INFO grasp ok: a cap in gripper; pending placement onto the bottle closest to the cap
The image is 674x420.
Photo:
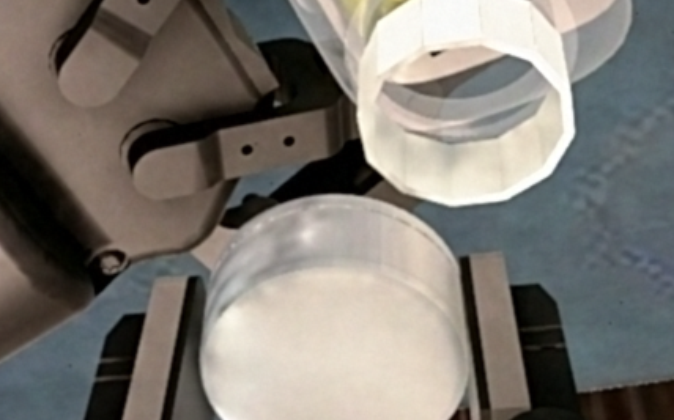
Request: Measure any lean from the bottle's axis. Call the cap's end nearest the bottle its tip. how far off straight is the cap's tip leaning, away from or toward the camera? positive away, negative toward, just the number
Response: +9°
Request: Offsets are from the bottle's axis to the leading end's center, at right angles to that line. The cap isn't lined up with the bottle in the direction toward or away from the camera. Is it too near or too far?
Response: Too far
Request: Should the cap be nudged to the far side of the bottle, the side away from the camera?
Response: No
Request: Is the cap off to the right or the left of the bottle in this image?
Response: The left
